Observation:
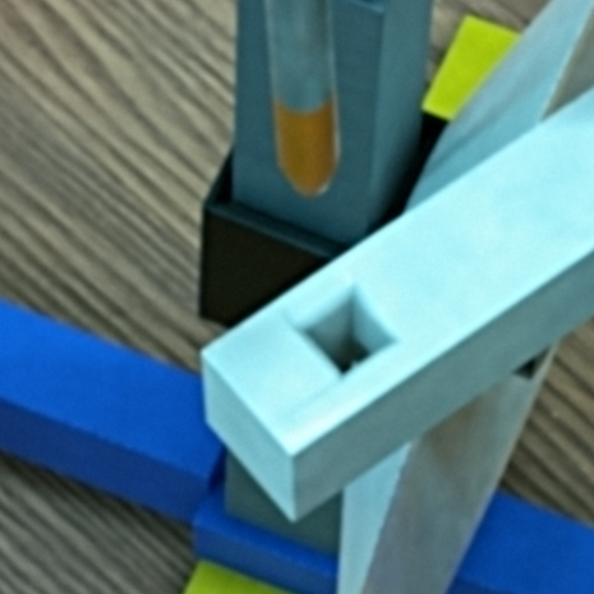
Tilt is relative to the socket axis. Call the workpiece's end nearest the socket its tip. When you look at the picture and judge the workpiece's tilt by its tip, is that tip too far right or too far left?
The tip is too far right.

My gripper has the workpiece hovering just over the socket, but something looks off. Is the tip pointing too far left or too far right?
Too far right.

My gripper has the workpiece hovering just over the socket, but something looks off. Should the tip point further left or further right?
Further left.

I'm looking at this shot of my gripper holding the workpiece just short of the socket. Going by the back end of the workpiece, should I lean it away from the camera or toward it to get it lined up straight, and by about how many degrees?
Toward the camera, 7°

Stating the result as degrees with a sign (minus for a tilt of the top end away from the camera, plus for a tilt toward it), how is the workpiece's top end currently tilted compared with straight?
-7°

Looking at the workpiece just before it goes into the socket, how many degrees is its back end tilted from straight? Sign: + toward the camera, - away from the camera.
-7°

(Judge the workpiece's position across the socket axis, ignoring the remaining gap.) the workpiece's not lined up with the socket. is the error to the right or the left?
to the left

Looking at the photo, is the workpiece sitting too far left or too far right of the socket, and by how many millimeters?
Too far left, 3 mm
